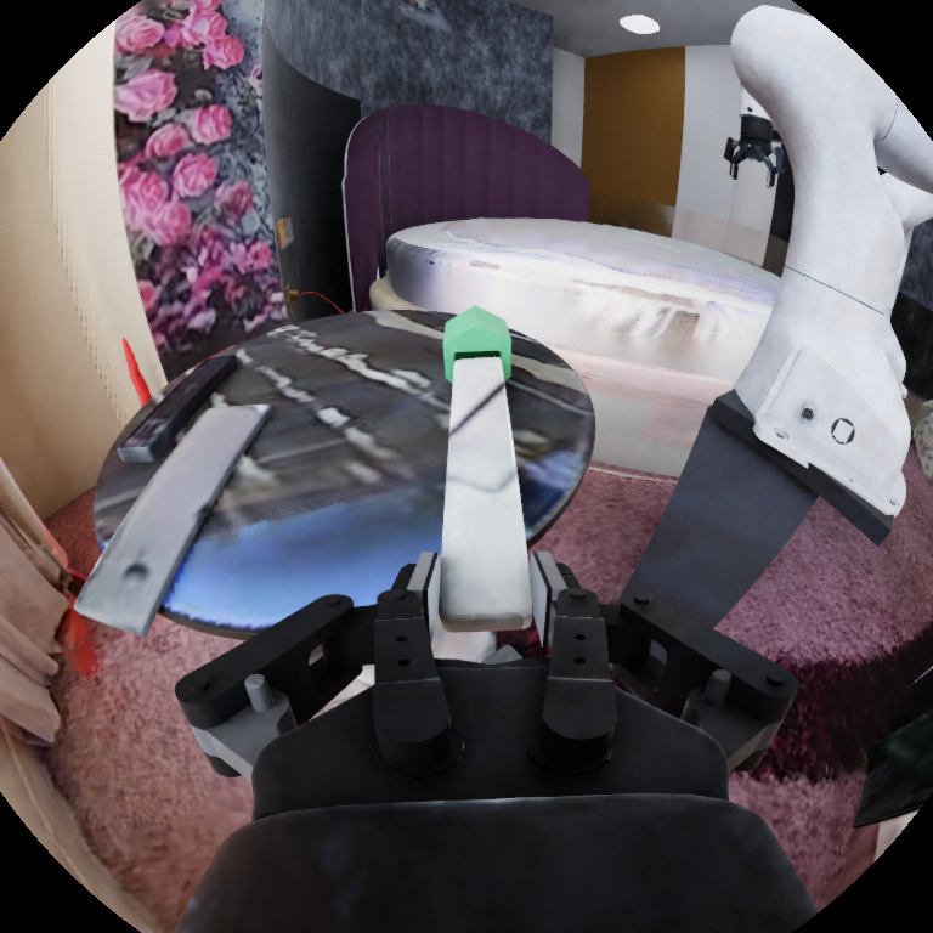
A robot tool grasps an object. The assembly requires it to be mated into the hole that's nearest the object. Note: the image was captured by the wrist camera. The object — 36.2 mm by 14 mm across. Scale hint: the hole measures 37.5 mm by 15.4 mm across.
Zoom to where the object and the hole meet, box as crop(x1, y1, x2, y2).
crop(380, 290, 550, 460)
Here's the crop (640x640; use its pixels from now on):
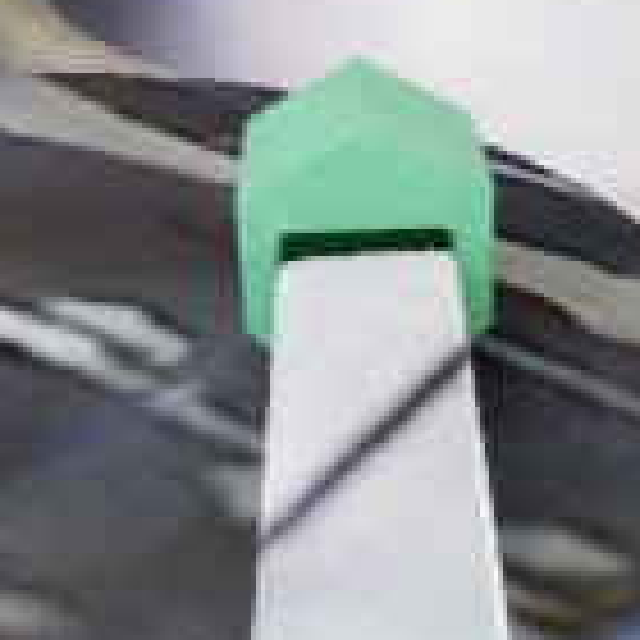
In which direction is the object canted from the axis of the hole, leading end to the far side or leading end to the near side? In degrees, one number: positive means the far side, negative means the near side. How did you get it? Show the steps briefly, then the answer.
Leading end at (368, 280)
50 mm back along its center line: (373, 405)
If it were straight, that would be at (375, 398)
The difference has a component of 6.6 px to the far side
At about 4.81 px/mm, that's 6.6 / 4.81 = 1.4 mm
Its back end leans asin(1.4 / 50) = 2° that way, so its leading end points to the near side
=> -2
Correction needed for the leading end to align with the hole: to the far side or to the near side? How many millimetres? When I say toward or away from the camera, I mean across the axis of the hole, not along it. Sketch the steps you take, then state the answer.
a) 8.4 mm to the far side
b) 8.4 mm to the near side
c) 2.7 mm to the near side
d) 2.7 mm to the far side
Leading end at (368, 280), hole at (367, 263)
Gap along the axis ≈ 2.8 mm
Pushed straight in, it lands at (367, 274)
Its miss has a component of 11.7 px to the far side
Scale that way ≈ 4.3 px/mm
Offset = 11.7 / 4.3 = 2.7 mm
=> c
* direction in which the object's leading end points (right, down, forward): [0.01, -0.66, 0.75]
